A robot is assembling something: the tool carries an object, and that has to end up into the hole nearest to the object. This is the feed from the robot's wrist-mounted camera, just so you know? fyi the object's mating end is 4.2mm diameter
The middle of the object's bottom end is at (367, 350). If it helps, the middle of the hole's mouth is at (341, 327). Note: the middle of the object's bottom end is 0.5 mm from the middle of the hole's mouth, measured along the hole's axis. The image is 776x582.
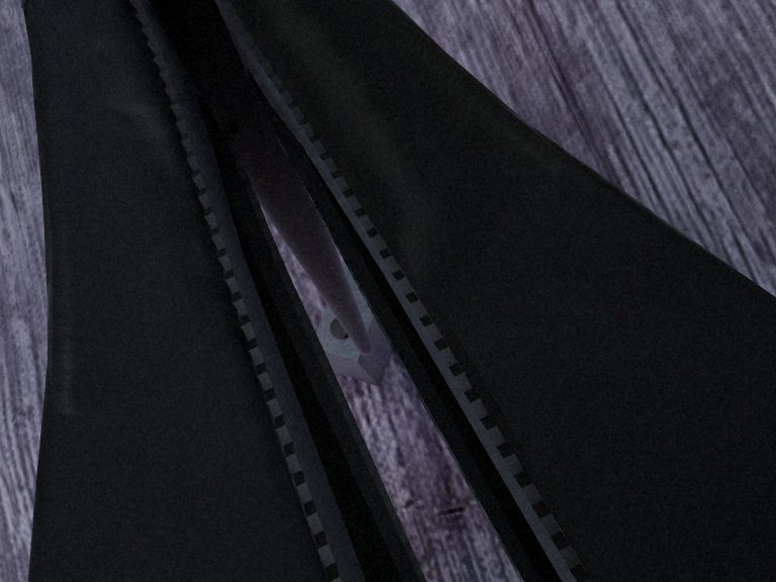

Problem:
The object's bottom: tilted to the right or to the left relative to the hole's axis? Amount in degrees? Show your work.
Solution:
Bottom at (367, 350)
50 mm back along its center line: (350, 318)
If it were straight, that would be at (324, 298)
The difference has a component of 25.8 px to the right
At about 4.24 px/mm, that's 25.8 / 4.24 = 6.1 mm
Its tail end leans asin(6.1 / 50) = 7° that way, so its bottom points to the left
So: 7° left
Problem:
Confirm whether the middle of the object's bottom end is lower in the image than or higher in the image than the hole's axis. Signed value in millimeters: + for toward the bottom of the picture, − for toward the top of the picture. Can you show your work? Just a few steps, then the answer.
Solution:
Bottom at (367, 350), hole at (341, 327)
Gap along the axis ≈ 0.5 mm
Pushed straight in, it lands at (367, 351)
Its miss has a component of 24.8 px toward the bottom of the picture
Scale that way ≈ 3.38 px/mm
Offset = 24.8 / 3.38 = 7.3 mm
So: 7.3
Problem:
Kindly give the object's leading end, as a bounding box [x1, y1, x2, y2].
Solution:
[360, 344, 373, 357]
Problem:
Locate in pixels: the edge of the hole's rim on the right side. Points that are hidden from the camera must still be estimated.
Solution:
(353, 327)
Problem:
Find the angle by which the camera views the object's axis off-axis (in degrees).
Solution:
9
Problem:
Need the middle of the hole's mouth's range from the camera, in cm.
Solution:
25.9 cm
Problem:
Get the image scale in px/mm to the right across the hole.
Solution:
3.4
